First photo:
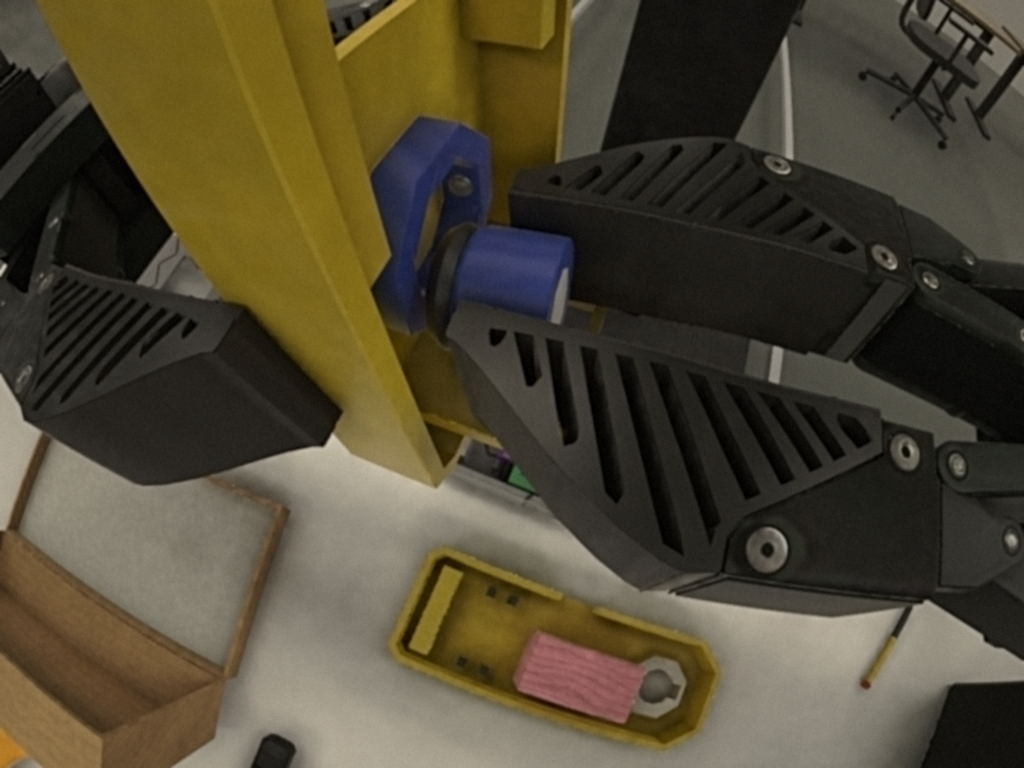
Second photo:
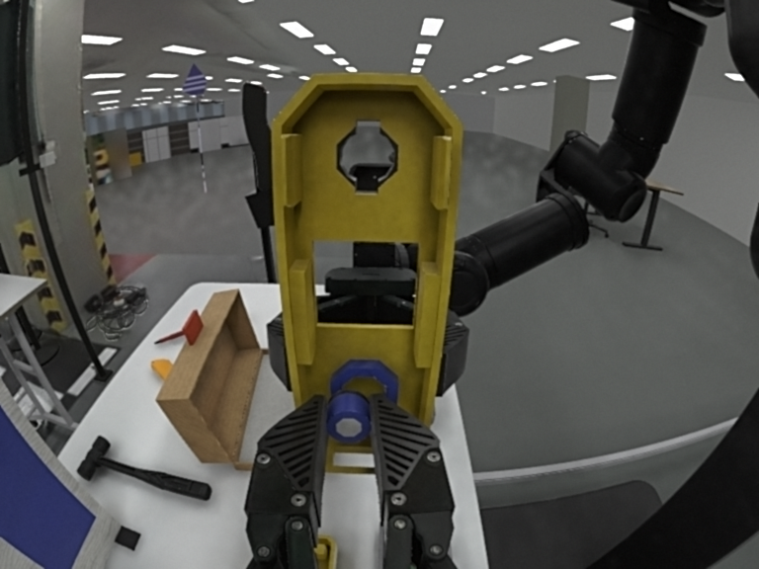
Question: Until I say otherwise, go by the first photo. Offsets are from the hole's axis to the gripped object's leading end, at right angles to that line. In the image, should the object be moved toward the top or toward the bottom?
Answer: Top

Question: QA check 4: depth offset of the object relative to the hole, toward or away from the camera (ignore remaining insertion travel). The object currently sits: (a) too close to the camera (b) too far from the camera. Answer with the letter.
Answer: a

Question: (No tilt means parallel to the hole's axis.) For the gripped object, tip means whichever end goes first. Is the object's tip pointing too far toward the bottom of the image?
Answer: Yes
